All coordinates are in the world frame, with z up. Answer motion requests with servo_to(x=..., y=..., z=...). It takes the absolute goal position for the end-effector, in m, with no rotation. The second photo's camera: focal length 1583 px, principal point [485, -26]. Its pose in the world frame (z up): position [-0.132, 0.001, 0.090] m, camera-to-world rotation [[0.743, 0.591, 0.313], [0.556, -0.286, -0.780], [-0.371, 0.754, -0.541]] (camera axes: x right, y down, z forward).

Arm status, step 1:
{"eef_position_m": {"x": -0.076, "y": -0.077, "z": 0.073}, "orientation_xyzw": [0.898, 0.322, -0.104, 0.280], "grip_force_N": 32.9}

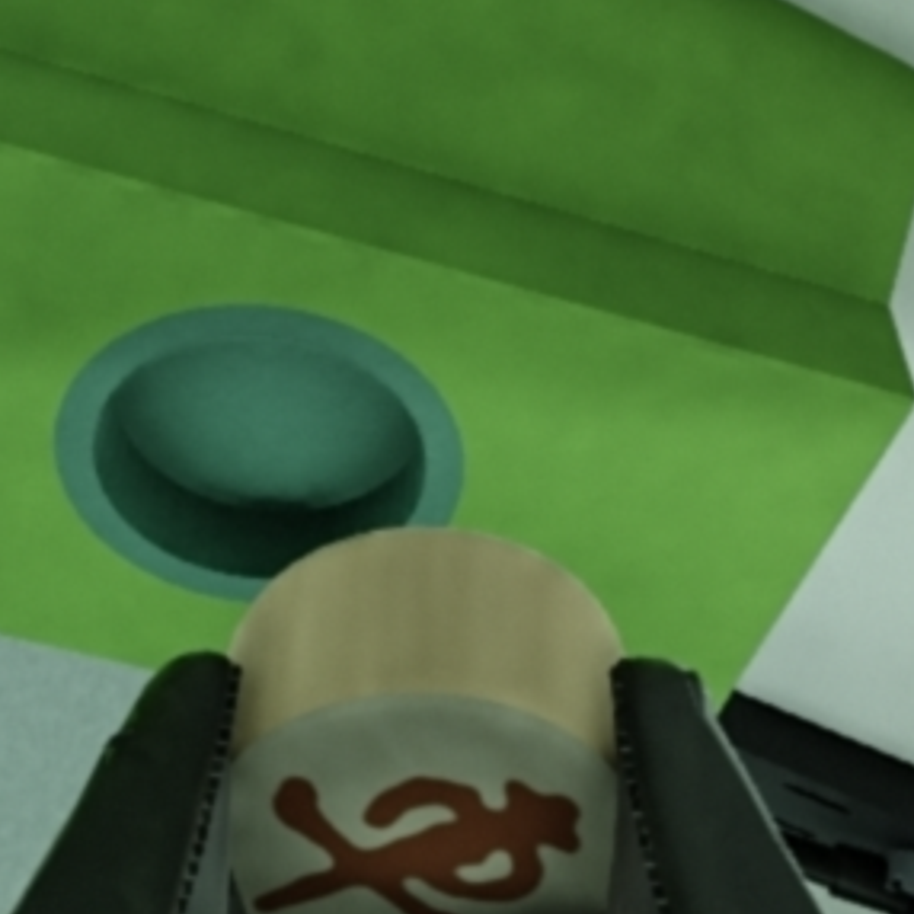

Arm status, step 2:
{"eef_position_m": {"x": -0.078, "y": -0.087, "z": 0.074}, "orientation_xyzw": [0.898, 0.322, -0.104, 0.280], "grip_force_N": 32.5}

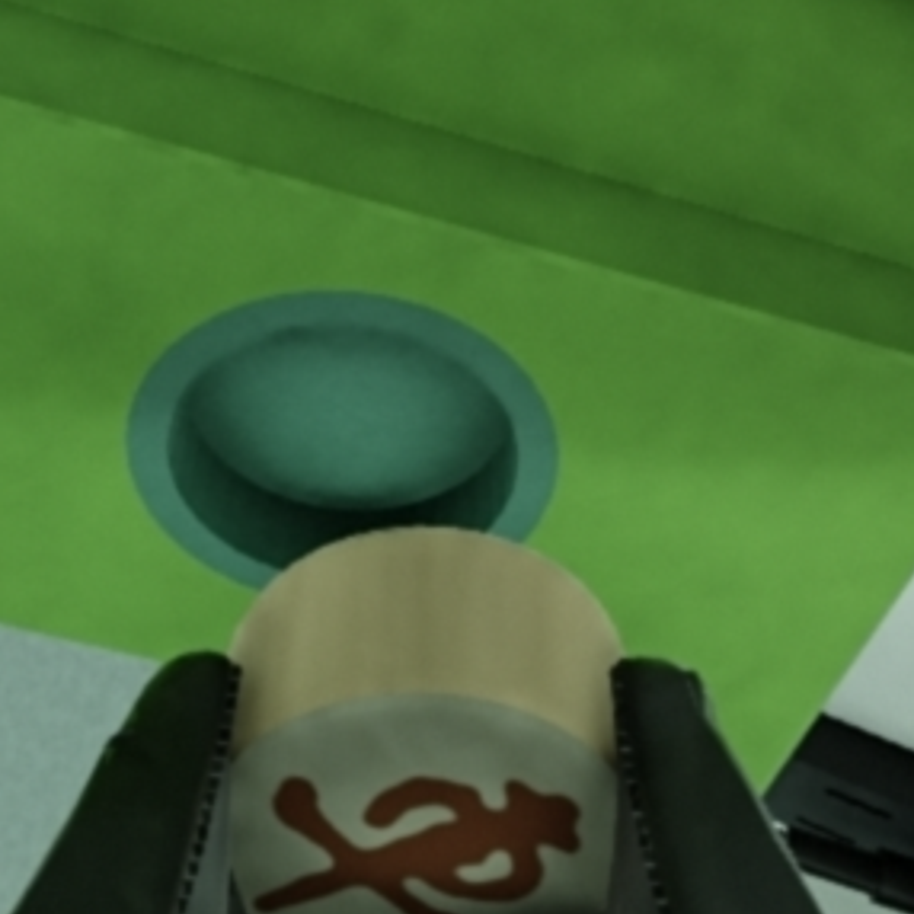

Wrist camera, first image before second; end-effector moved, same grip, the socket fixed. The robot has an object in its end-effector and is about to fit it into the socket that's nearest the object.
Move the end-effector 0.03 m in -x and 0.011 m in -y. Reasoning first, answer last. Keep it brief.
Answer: Now at {"x": -0.078, "y": -0.087, "z": 0.074}
Move by {"x": -0.030, "y": -0.011, "z": 0.000}
x: -0.078 - 0.030 = -0.108
y: -0.087 - 0.011 = -0.098
z: 0.074 + 0.000 = 0.074
Answer: servo_to(x=-0.108, y=-0.098, z=0.074)
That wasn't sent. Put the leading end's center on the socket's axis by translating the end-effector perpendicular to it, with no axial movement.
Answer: servo_to(x=-0.079, y=-0.096, z=0.080)
